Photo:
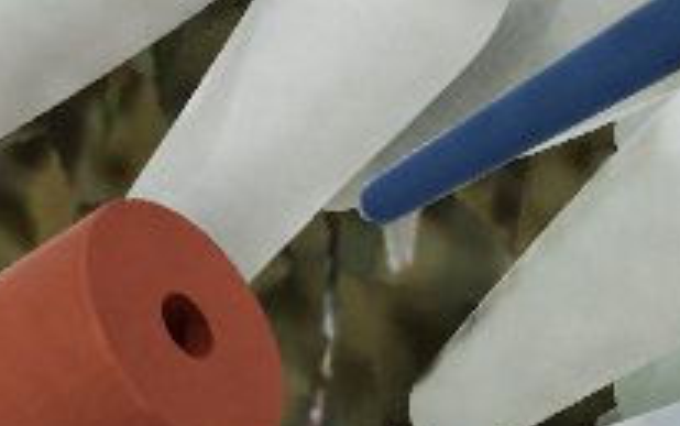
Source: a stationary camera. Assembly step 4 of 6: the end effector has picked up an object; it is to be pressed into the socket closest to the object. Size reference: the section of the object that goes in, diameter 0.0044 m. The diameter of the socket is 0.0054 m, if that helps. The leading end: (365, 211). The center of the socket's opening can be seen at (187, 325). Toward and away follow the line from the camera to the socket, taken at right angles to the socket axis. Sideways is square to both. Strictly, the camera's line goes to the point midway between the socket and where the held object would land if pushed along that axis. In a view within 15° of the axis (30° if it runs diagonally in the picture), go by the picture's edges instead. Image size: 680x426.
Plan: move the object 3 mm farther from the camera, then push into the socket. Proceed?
Not yet. Tilt the object's rear end 5.5° farther from the camera, pivoting on its leading end. Then make that move, and push it straight in.
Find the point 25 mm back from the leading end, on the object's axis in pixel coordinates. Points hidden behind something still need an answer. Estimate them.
(638, 47)
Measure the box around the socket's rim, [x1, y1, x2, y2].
[161, 291, 213, 359]
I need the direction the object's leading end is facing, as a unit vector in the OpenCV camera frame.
[-0.70, 0.38, 0.61]
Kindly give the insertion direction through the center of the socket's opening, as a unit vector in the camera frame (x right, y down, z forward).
[-0.73, 0.42, 0.53]
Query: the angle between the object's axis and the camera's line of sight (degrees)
55.7°
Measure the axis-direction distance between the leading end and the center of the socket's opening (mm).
19 mm
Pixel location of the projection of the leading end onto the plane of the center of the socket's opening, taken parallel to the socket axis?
(170, 333)
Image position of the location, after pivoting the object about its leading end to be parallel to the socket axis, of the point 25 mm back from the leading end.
(649, 33)
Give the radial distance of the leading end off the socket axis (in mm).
3 mm
